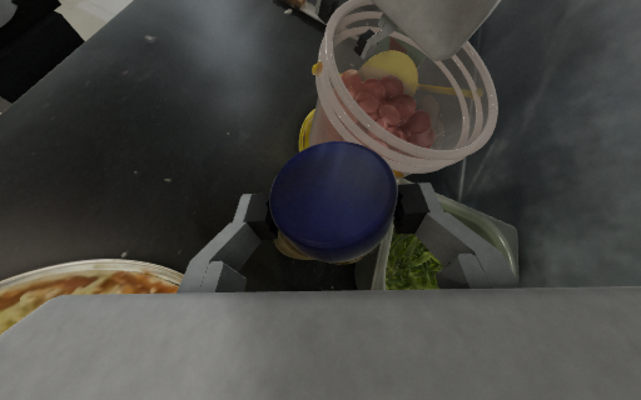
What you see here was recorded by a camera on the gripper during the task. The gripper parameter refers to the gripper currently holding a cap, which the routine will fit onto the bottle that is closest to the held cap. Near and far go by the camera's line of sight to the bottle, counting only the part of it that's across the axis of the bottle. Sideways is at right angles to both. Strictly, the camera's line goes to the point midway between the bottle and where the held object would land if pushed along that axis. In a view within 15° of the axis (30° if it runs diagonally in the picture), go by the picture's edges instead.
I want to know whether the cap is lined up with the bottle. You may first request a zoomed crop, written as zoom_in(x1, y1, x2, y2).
zoom_in(190, 50, 450, 310)
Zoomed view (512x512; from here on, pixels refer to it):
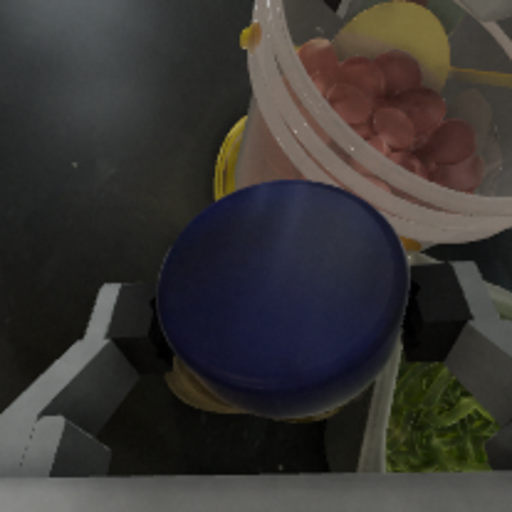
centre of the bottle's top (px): (317, 332)
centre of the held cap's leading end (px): (285, 309)
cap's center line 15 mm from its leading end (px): (277, 278)
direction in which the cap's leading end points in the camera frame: [0.18, 0.50, 0.85]
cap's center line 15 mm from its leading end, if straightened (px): (306, 294)
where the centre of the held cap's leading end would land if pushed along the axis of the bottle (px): (262, 325)
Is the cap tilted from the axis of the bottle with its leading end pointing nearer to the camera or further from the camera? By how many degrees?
15° further
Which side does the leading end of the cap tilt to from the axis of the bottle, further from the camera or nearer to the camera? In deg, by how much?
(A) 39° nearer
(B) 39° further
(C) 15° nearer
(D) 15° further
D
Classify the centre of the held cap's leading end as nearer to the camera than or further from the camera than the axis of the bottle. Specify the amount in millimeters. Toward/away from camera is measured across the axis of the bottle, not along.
16 mm nearer
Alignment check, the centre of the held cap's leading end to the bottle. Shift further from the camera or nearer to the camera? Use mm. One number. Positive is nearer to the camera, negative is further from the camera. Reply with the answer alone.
-16
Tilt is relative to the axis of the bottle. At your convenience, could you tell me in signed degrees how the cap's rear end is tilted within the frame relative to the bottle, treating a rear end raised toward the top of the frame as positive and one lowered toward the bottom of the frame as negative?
+25°
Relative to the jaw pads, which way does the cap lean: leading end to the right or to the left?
right
